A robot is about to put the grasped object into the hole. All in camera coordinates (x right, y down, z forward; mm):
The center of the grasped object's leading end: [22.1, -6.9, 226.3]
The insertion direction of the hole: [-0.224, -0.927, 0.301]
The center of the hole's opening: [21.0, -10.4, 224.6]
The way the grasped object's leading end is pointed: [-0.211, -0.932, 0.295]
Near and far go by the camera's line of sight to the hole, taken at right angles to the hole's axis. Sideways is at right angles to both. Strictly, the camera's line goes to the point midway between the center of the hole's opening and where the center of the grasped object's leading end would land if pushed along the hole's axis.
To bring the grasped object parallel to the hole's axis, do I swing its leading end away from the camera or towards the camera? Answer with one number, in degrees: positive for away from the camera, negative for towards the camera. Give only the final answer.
0.3

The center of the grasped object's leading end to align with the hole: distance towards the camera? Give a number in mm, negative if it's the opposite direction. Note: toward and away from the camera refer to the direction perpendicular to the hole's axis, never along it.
2.7

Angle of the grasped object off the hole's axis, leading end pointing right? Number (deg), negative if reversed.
0.9
